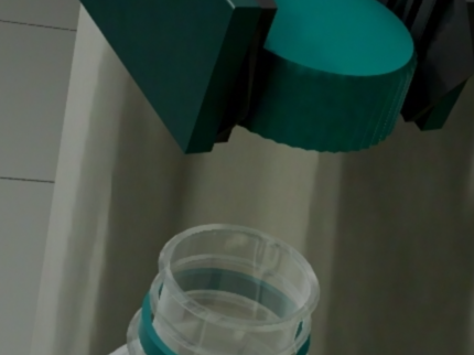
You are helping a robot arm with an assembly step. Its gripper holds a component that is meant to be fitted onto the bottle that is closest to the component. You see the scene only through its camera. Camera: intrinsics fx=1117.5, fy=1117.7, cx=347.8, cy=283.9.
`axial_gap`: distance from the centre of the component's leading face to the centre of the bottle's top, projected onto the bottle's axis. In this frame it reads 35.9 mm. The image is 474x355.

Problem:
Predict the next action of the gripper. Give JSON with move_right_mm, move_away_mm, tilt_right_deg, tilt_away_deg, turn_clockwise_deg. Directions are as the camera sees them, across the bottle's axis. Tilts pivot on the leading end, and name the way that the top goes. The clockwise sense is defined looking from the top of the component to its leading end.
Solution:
{"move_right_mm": -0.4, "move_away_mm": 0.4, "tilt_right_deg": -1, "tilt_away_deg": 3, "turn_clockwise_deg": 0}
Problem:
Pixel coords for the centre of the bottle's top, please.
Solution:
(241, 271)
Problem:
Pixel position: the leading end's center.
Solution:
(295, 88)
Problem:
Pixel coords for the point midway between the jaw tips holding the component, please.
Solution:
(348, 73)
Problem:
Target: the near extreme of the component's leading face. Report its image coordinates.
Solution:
(280, 144)
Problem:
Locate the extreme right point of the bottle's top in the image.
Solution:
(321, 293)
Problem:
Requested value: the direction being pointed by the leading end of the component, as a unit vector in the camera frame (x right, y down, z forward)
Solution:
[-0.29, 0.73, 0.61]
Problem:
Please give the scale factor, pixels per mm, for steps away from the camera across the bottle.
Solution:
3.5
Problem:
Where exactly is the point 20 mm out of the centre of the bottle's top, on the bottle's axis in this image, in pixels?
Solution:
(268, 173)
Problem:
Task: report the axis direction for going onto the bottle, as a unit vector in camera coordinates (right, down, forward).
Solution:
[-0.27, 0.77, 0.58]
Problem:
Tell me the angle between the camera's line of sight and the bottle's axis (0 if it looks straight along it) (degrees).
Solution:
53°
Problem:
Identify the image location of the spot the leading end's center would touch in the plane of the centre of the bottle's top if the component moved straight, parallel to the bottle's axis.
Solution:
(243, 273)
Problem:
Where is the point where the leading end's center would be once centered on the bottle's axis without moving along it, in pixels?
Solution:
(293, 86)
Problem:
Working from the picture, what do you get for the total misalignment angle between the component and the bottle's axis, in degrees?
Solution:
3°
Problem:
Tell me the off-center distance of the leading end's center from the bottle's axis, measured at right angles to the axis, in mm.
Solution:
0.6 mm
